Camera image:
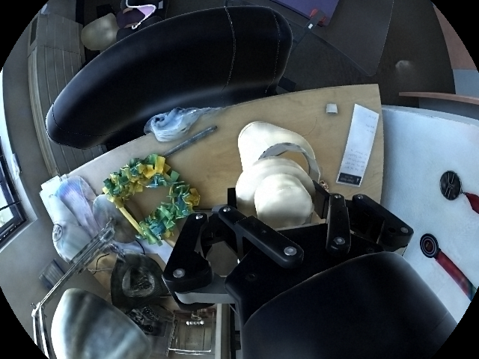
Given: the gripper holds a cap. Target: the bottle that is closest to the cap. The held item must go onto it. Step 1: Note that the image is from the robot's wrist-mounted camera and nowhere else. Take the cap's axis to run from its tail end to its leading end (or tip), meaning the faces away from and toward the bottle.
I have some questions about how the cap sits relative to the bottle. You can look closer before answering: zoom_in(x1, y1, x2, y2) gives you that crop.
zoom_in(150, 100, 320, 270)
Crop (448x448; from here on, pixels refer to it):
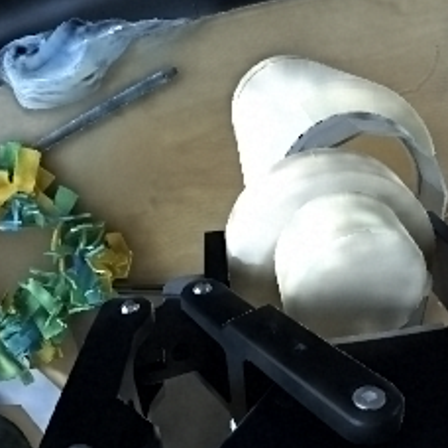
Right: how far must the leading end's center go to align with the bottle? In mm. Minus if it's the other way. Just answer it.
20.3
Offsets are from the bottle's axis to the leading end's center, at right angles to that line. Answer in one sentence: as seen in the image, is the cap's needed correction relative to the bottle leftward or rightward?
Its needed correction is rightward.
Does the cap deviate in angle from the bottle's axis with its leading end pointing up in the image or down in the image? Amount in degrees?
Up, 5°
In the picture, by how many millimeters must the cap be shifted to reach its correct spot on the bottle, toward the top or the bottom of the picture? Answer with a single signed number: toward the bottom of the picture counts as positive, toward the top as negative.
-7.5 mm
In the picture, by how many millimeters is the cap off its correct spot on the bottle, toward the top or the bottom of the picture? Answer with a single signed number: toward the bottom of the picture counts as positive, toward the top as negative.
+7.5 mm
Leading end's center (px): [322, 238]
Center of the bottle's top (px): [372, 213]
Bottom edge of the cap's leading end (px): [313, 314]
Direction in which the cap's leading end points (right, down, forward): [-0.04, -0.45, 0.89]
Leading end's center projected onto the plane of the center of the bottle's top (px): [319, 232]
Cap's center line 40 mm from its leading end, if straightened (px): [349, 297]
